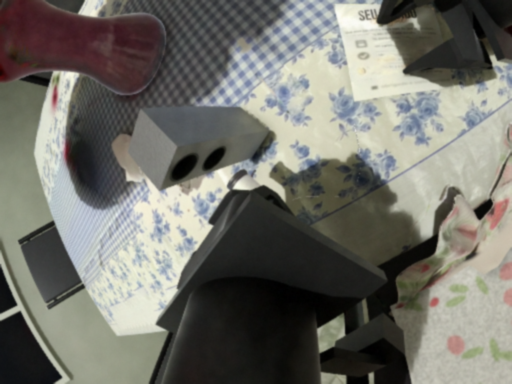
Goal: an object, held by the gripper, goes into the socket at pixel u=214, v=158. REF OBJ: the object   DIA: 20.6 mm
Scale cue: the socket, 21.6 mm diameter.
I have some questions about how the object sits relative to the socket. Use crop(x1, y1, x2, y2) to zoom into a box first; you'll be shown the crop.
crop(180, 140, 280, 240)
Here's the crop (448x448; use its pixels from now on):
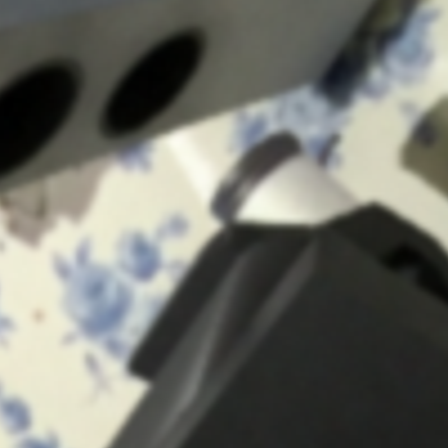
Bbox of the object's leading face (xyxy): [207, 129, 290, 216]
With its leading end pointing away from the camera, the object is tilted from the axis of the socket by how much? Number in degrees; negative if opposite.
1
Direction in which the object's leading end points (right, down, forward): [-0.72, -0.67, 0.20]
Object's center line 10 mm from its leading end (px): [289, 210]
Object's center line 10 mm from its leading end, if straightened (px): [289, 210]
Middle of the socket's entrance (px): [153, 84]
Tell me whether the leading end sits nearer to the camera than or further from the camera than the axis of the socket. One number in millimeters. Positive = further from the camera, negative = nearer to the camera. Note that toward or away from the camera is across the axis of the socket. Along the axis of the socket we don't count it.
12.3
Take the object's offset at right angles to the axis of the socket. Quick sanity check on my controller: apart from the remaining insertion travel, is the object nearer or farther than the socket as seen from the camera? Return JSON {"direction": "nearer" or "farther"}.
{"direction": "farther"}
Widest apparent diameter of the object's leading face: 116 px
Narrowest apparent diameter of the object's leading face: 34 px
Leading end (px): [249, 173]
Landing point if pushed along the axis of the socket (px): [173, 101]
